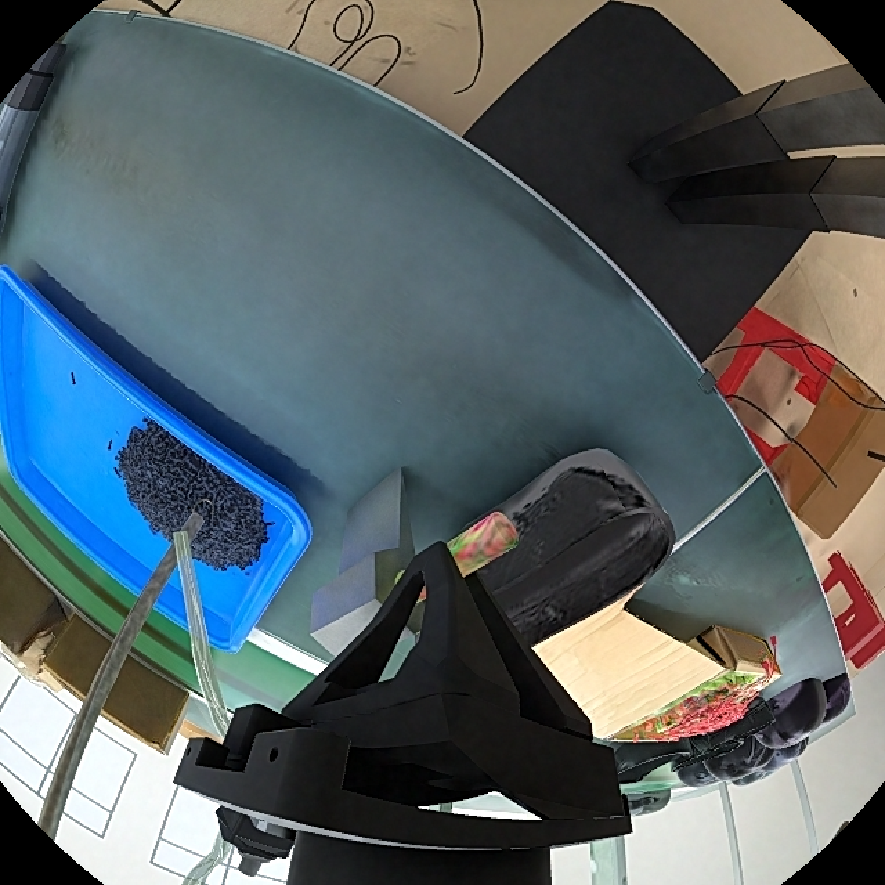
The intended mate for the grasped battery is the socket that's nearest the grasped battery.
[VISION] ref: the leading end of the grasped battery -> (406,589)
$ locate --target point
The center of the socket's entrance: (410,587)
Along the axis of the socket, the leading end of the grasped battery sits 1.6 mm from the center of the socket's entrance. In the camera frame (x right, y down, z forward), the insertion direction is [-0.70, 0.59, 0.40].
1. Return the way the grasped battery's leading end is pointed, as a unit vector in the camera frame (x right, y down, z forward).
[-0.73, 0.59, 0.35]
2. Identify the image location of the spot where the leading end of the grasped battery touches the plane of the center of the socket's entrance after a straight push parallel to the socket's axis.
(404,590)
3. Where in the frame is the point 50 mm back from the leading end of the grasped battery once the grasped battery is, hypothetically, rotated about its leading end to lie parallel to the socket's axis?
(505,528)
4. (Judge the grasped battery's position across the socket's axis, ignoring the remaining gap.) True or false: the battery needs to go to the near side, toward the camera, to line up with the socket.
False
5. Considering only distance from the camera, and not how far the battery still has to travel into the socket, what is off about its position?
It is too close to the camera
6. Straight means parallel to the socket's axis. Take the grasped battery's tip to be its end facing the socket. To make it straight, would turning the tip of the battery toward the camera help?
No
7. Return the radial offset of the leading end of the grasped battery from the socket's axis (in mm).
4 mm
